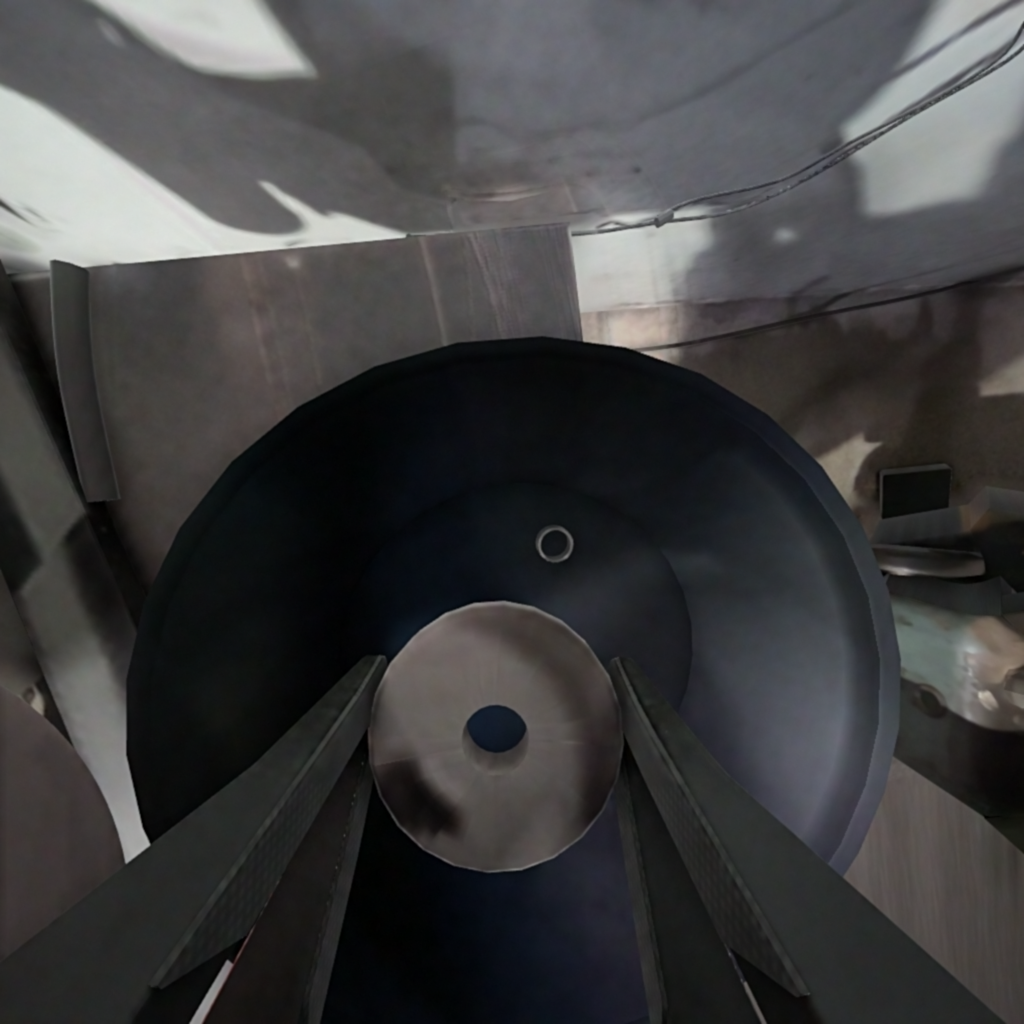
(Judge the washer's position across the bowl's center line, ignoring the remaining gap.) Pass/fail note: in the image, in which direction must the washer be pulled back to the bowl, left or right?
Right
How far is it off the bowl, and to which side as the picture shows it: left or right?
9.2 mm to the left
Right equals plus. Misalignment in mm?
-9.2 mm
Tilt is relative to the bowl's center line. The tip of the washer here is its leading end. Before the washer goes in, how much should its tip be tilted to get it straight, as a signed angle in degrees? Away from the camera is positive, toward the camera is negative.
-12°
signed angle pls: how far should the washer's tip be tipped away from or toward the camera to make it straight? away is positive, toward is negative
-12°
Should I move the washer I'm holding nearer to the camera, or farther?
I should move it farther.
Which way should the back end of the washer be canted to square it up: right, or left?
It should be canted right.
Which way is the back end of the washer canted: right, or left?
It's canted left.
